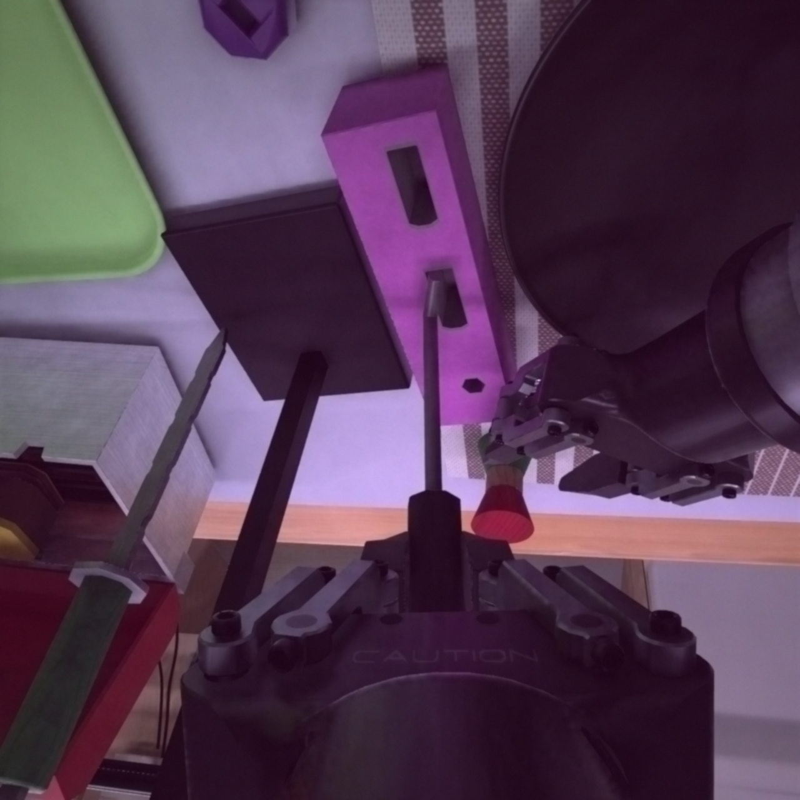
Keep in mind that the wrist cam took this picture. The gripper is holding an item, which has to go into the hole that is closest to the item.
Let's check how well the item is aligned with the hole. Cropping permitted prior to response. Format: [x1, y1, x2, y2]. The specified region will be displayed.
[220, 190, 580, 550]
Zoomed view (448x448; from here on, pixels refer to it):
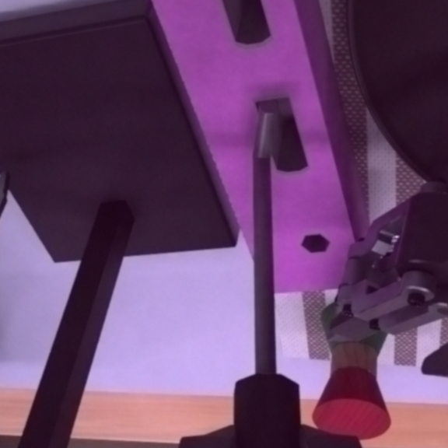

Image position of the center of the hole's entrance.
[282, 136]

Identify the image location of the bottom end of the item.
[264, 129]

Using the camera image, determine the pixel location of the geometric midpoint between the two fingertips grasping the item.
[267, 434]

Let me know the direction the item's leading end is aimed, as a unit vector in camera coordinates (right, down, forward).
[0.01, -0.82, 0.57]

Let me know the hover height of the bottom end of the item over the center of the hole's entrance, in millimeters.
5.9

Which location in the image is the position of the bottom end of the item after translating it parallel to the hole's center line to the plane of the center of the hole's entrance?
[266, 118]

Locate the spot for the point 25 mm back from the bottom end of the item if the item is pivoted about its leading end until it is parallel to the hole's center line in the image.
[255, 180]

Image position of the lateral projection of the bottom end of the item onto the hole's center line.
[281, 148]

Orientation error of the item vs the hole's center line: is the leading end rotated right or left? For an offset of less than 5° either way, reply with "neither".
left

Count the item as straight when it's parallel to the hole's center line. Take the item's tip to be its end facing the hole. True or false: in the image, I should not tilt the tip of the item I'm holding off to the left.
True

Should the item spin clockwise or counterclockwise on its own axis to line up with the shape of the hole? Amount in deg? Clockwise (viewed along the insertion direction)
21° counterclockwise

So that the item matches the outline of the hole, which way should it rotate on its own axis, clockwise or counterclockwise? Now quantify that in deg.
21° counterclockwise

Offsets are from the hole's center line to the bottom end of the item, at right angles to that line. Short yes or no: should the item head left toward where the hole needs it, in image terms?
No

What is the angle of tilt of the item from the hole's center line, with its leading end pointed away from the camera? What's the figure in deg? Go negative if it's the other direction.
-6

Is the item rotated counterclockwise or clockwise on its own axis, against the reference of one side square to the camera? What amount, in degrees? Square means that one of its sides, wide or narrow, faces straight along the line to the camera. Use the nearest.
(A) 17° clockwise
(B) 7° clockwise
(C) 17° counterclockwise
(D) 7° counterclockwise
B

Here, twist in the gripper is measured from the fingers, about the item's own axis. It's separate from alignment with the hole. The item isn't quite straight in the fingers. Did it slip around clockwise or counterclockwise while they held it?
It slipped around clockwise, 6 degrees.

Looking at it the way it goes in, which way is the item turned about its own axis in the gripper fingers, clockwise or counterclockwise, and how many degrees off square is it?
6° clockwise

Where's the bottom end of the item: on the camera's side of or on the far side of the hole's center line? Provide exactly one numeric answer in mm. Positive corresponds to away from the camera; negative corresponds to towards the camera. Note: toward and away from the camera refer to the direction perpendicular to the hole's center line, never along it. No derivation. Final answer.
-7.0

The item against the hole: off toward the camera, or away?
toward the camera
